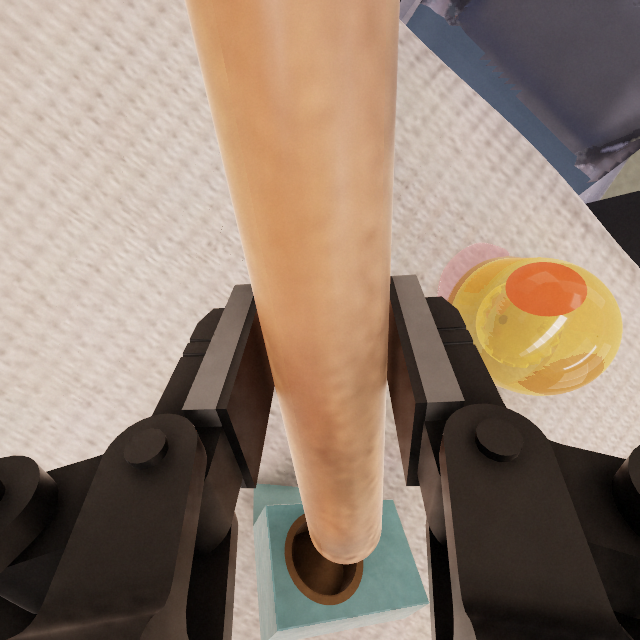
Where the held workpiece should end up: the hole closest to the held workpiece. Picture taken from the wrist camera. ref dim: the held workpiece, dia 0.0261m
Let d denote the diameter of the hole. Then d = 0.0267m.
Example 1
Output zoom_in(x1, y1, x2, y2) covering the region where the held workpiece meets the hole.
zoom_in(230, 300, 570, 640)
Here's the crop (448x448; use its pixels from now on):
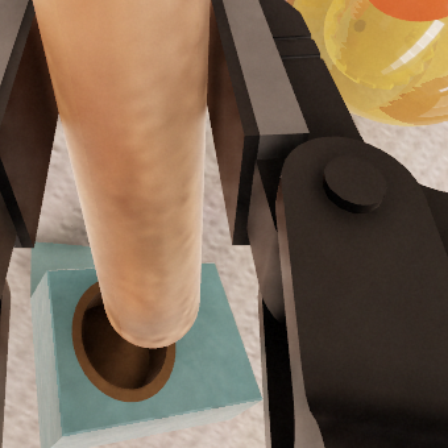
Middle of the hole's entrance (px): x=125, y=334
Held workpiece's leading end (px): x=151, y=295
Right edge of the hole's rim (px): x=166, y=340
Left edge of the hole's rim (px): x=81, y=327
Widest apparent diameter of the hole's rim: 105 px
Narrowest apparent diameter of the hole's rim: 83 px
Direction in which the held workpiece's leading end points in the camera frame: [0.09, 0.79, 0.60]
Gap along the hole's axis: 20 mm
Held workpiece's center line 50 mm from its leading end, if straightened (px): x=241, y=193
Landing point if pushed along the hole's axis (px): x=125, y=324
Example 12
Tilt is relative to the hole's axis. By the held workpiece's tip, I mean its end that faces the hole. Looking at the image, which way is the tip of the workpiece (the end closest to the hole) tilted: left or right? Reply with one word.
right
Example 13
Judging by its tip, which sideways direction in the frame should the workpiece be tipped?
Left
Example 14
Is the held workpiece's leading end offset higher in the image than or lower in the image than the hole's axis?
Higher
